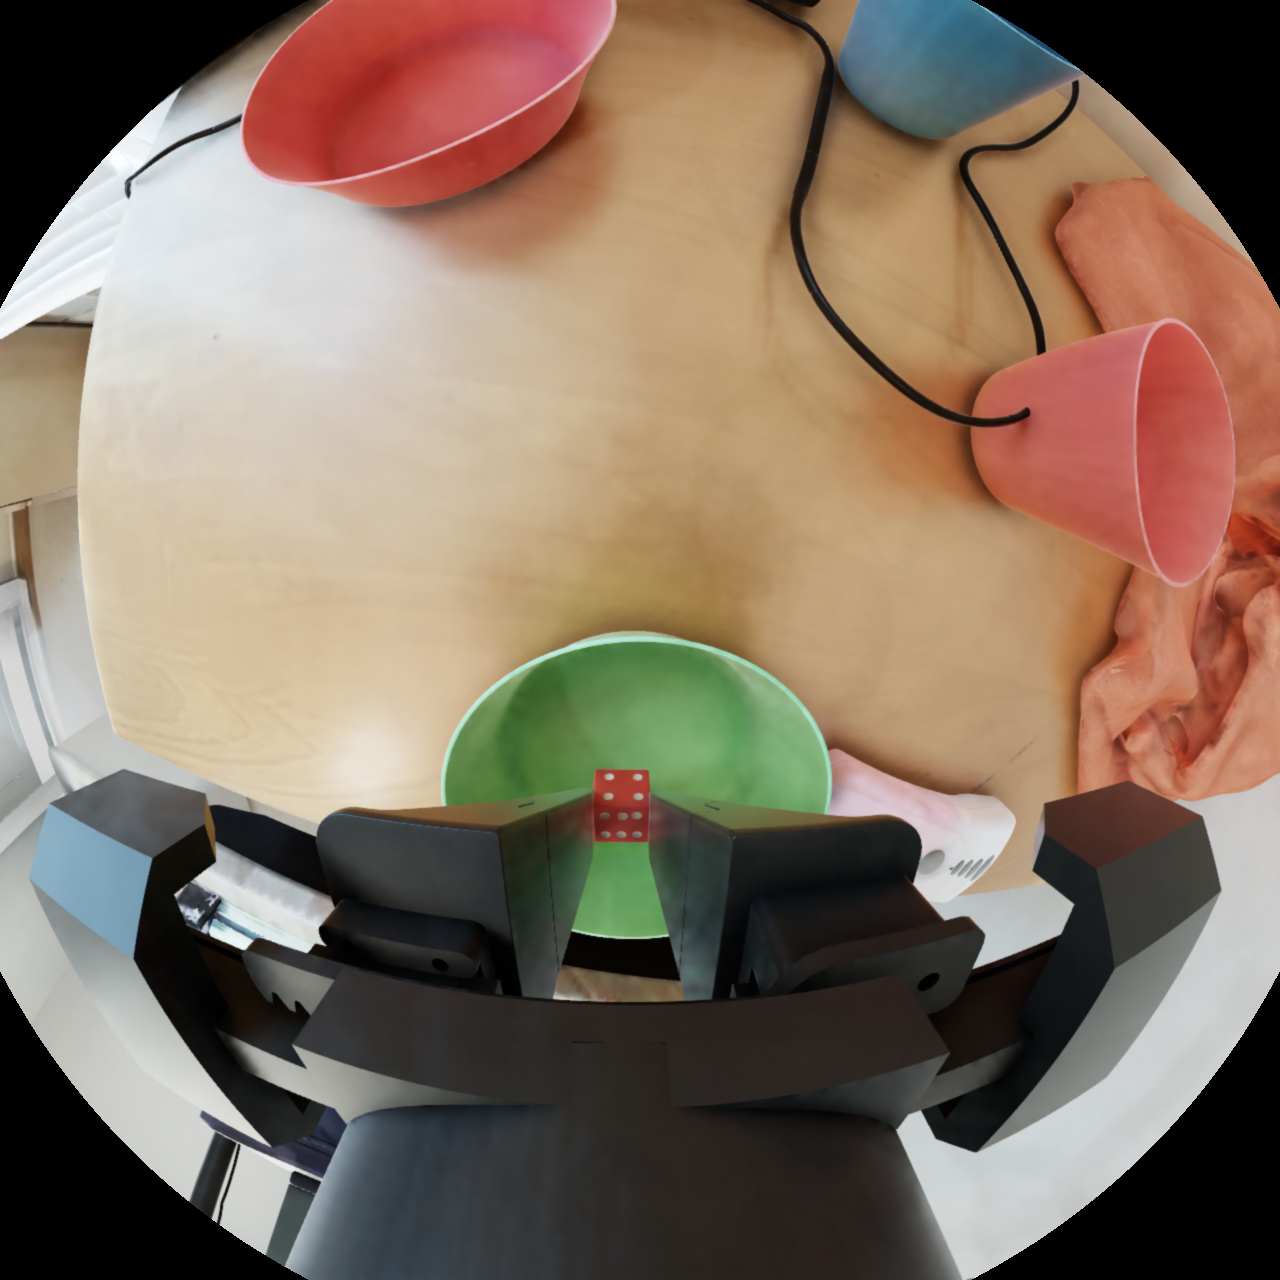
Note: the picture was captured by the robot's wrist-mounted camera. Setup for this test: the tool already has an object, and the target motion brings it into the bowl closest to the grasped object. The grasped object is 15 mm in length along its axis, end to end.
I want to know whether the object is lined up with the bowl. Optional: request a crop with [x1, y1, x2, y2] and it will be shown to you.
[180, 310, 950, 1080]
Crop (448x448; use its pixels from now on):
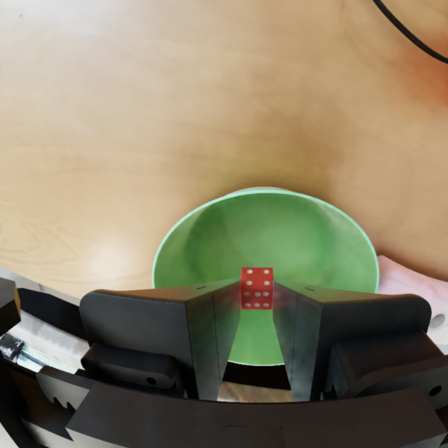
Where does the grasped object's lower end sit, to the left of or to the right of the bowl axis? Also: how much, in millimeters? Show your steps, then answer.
Leading end at (256, 277), bowl at (266, 299)
Gap along the axis ≈ 1.7 mm
Pushed straight in, it lands at (256, 275)
Its miss has a component of 8.9 px left
Scale that way ≈ 2.01 px/mm
Offset = 8.9 / 2.01 = 4.4 mm
So: Left, 4.4 mm
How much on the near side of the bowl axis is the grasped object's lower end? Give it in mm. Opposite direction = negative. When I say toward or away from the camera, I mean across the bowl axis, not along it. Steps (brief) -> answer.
Leading end at (256, 277), bowl at (266, 299)
Gap along the axis ≈ 1.7 mm
Pushed straight in, it lands at (256, 275)
Its miss has a component of 23.9 px to the near side
Scale that way ≈ 1.52 px/mm
Offset = 23.9 / 1.52 = 15.7 mm
So: 15.7
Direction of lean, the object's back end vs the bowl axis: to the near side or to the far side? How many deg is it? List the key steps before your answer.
Leading end at (256, 277)
10 mm back along its center line: (256, 292)
If it were straight, that would be at (257, 291)
The difference has a component of 1.6 px to the far side
At about 1.66 px/mm, that's 1.6 / 1.66 = 1.0 mm
Its back end leans asin(1.0 / 10) = 6° that way, so its leading end points to the near side
So: Far side, 6°
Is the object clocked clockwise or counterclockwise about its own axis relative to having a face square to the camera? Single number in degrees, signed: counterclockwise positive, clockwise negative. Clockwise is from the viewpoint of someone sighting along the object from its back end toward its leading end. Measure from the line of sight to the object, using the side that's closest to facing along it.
1
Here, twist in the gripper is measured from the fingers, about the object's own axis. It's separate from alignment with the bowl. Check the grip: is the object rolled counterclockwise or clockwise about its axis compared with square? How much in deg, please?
0°
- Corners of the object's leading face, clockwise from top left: (240, 266), (272, 266), (272, 288), (241, 287)
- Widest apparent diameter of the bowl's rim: 222 px
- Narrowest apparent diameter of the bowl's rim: 170 px
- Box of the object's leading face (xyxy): [240, 266, 272, 288]
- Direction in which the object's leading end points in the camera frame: [-0.02, -0.44, 0.90]
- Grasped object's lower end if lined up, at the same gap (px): (266, 301)
